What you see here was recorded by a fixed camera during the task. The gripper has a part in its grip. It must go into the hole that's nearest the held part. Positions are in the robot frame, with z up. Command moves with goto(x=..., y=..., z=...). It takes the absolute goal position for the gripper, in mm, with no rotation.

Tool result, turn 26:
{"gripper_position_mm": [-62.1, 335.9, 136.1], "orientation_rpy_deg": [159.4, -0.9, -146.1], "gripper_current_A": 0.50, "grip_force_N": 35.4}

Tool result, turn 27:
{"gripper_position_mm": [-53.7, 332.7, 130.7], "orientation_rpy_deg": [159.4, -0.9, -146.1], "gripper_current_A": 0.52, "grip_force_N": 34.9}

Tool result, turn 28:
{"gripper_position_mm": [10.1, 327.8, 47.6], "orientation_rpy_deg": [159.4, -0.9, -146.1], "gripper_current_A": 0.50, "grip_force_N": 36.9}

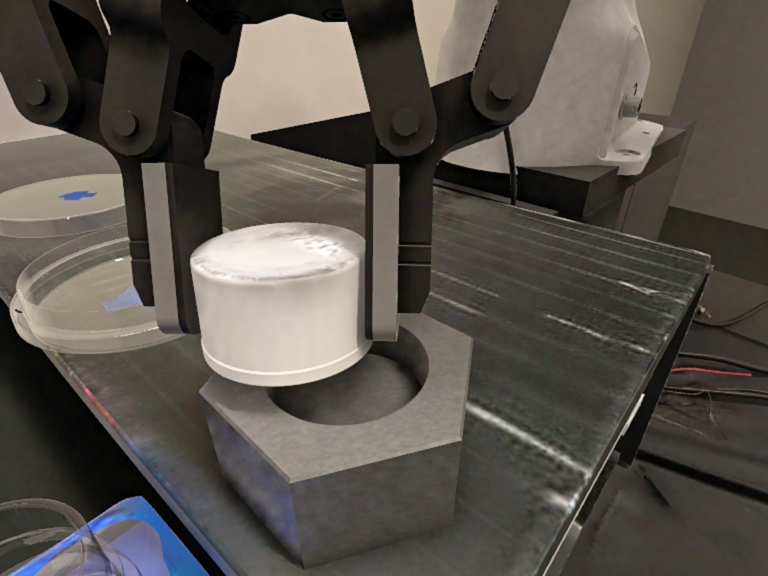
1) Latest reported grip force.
36.9 N
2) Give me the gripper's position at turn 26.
[-62.1, 335.9, 136.1]
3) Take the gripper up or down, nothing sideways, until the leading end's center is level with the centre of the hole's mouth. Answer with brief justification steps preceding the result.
Now at [10.1, 327.8, 47.6]
Move by [0.0, 0.0, -7.7]
x: 10.1 + 0.0 = 10.1
y: 327.8 + 0.0 = 327.8
z: 47.6 - 7.7 = 39.9
Answer: goto(x=10.1, y=327.8, z=39.9)
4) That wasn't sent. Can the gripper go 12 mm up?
goto(x=10.1, y=327.8, z=59.6)
